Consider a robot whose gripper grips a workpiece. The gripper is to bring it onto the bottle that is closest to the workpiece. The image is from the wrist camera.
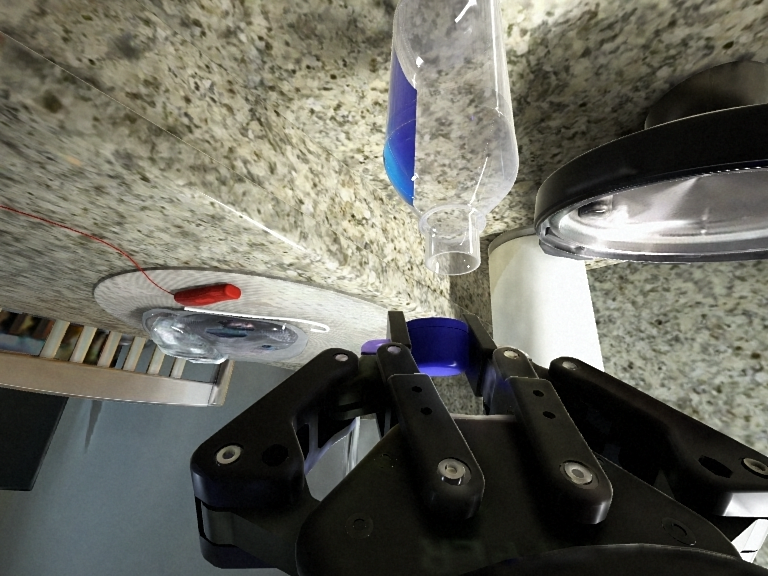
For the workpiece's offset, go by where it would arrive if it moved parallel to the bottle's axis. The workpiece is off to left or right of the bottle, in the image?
Left

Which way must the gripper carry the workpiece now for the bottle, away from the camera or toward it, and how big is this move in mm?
Toward the camera, 6.7 mm.

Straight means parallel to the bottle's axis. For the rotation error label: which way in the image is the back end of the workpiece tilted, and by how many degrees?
Right, 2°
